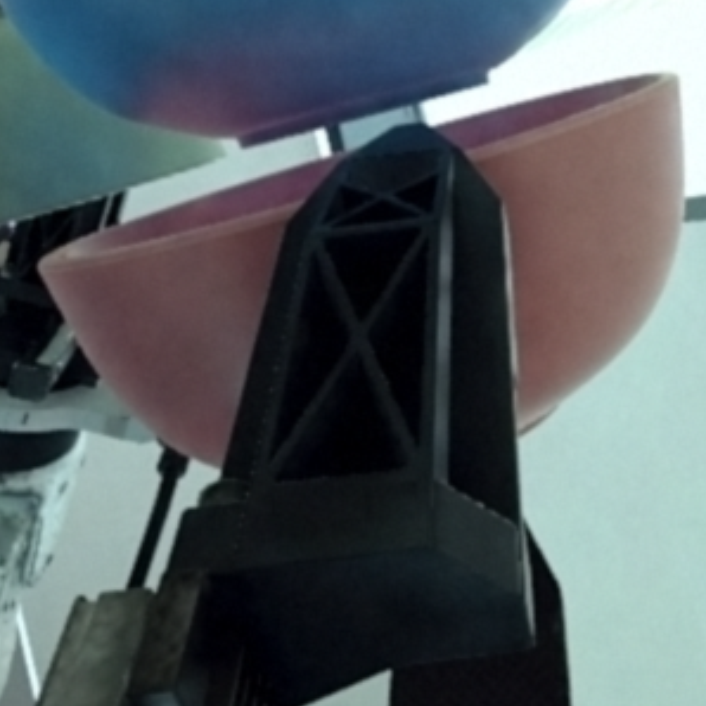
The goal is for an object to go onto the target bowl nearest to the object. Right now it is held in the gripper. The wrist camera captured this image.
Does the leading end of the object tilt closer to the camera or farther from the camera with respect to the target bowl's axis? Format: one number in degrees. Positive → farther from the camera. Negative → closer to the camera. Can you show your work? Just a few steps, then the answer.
If it were straight, the object would be seen about 92° from end-on
It's seen about 93° from end-on
Its back end leans 93 - 92 = 1° farther from the camera, so its leading end points closer to the camera
Answer: -1

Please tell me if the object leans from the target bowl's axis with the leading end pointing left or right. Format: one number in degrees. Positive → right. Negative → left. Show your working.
Leading end at (374, 154)
10 mm back along its center line: (386, 199)
If it were straight, that would be at (386, 200)
The difference has a component of 1.0 px right
At about 4.75 px/mm, that's 1.0 / 4.75 = 0.2 mm
Its back end leans asin(0.2 / 10) = 1° that way, so its leading end points left
Answer: -1

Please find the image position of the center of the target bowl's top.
(368, 116)

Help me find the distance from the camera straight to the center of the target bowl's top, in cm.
20.3 cm

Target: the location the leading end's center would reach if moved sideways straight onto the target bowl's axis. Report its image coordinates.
(377, 154)

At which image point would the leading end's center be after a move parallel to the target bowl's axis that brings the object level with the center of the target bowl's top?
(364, 117)
